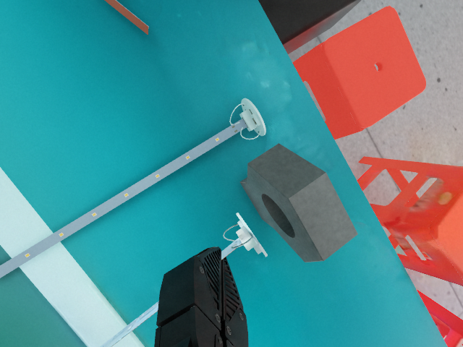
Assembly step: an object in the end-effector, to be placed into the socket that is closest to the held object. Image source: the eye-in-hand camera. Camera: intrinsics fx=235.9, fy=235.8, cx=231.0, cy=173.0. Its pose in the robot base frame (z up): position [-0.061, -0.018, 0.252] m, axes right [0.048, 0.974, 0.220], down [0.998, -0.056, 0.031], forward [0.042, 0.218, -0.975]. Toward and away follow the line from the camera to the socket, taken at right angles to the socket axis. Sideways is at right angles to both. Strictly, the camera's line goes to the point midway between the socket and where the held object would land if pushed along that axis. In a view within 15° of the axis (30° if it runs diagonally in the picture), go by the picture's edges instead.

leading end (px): [252, 233]
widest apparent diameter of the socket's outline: 54 px
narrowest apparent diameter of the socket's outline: 12 px
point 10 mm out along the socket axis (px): [267, 222]
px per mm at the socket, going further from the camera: 0.3
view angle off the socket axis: 76.8°
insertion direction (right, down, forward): [0.83, -0.53, 0.17]
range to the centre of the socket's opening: 20.3 cm
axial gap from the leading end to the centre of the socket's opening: 25.1 mm
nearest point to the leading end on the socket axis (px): [252, 232]
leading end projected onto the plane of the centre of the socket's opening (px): [276, 216]
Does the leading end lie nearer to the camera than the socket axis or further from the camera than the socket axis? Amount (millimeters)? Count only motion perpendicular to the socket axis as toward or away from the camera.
Can't tell exactly from this view: probably between 0.0 mm and 15.0 mm further. I'd look again from closer, or from another side.
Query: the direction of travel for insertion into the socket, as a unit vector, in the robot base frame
[-0.49, 0.87, 0.00]
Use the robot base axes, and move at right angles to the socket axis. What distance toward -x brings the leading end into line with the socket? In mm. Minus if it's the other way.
1.1
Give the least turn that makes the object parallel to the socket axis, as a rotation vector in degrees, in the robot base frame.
[-4, -2, -3]
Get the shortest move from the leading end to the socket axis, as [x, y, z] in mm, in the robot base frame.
[-1.1, -0.6, 2.7]
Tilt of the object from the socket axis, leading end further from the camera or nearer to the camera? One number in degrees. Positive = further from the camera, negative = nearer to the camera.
-5.6
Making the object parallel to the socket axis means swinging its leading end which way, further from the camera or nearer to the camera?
further
